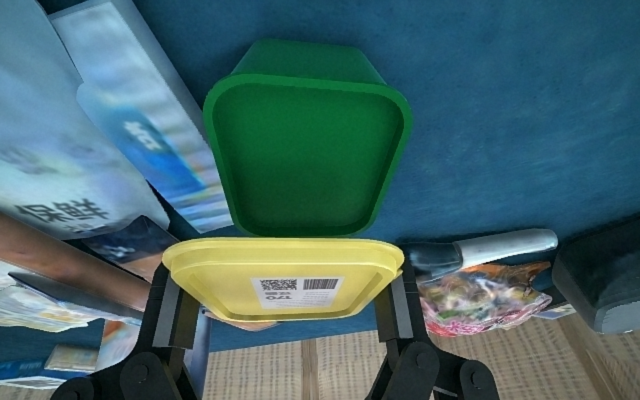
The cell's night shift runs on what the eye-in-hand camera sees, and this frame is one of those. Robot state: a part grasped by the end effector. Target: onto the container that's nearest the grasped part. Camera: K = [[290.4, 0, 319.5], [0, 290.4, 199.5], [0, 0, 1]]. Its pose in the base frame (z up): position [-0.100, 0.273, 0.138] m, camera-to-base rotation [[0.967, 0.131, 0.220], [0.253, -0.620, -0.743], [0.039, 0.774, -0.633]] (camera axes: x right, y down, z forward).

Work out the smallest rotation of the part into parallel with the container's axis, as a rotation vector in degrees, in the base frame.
[-7, -2, 0]

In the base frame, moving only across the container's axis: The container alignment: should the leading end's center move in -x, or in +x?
+x

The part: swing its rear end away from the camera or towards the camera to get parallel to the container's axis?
Towards

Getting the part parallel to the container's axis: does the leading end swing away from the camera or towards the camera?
Away

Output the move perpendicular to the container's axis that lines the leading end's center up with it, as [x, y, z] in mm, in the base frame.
[1.9, 25.5, 0.0]

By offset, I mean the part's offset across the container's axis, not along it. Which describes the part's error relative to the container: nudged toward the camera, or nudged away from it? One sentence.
It's nudged away from the camera.

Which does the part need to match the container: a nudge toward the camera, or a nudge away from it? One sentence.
It needs a nudge toward the camera.
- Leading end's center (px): [290, 286]
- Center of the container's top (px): [307, 182]
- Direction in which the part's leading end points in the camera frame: [-0.04, -0.85, 0.52]
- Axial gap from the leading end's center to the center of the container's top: 36.1 mm
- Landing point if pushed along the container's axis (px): [292, 215]
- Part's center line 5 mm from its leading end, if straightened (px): [290, 298]
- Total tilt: 8°
